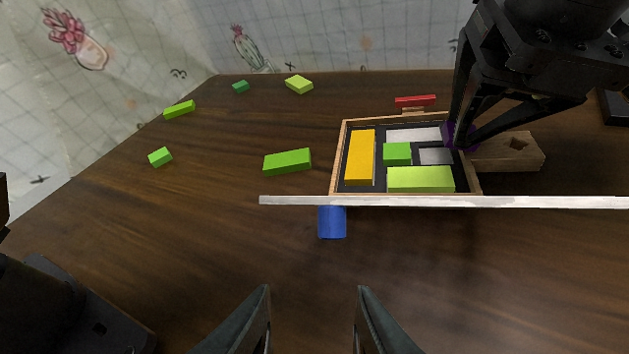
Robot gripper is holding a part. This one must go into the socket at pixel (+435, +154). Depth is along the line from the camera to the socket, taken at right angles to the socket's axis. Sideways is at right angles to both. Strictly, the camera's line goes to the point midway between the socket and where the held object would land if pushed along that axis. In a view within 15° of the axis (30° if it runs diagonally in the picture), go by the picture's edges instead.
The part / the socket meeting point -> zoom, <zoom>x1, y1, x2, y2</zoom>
<zoom>380, 70, 530, 220</zoom>
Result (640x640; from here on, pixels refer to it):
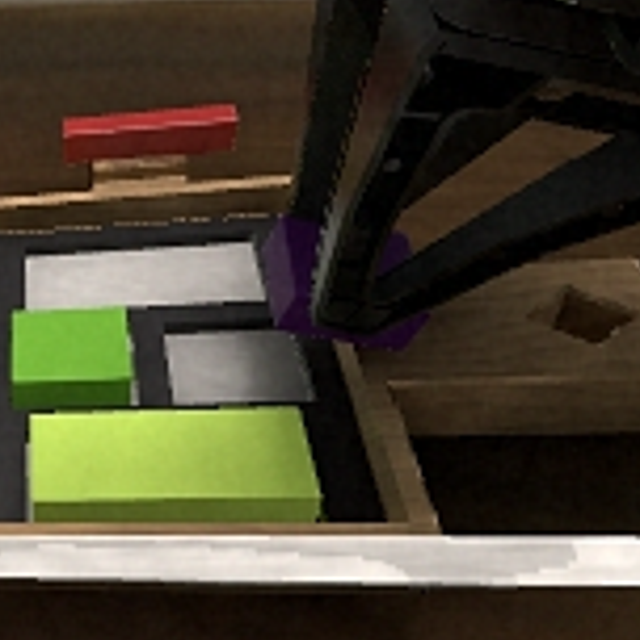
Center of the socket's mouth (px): [235, 359]
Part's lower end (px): [329, 299]
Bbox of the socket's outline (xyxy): [162, 316, 317, 404]
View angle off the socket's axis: 49.3 degrees
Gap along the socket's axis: 15.8 mm
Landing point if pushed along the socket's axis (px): [317, 352]
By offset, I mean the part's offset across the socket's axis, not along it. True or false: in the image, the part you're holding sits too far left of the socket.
False
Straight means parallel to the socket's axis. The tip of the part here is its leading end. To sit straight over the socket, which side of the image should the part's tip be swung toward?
Right
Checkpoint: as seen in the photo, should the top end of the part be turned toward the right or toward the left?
left
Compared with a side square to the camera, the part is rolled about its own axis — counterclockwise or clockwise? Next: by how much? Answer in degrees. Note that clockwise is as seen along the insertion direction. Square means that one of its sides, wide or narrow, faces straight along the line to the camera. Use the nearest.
Counterclockwise, 28.1 degrees
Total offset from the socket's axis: 17.7 mm
